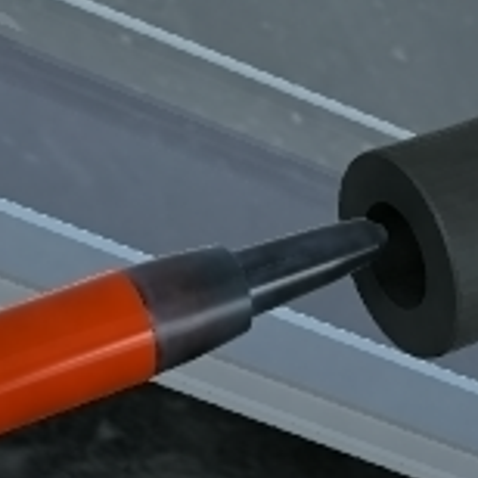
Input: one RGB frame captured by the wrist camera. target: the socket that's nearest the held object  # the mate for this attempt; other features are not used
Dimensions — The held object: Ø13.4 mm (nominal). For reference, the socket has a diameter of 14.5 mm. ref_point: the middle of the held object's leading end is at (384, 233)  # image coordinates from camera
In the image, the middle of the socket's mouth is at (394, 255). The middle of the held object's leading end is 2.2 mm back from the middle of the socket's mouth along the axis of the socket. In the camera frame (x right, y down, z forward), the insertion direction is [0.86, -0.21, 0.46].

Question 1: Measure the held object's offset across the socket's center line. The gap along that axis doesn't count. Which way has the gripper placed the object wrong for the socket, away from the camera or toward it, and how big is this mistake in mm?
Toward the camera, 3.5 mm.
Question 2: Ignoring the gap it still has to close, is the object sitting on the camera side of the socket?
Yes
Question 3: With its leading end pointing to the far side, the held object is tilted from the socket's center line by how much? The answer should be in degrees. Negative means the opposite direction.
0.9
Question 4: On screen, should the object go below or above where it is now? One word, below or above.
below
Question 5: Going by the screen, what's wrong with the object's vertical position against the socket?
It's high
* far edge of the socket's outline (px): (369, 264)
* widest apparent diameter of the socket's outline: 114 px
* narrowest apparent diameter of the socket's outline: 53 px
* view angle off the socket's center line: 61.9°
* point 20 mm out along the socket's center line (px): (260, 302)
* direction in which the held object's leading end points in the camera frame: [0.85, -0.22, 0.48]
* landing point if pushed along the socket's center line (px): (398, 228)
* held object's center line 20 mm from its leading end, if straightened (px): (247, 280)
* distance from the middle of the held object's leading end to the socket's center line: 4.7 mm
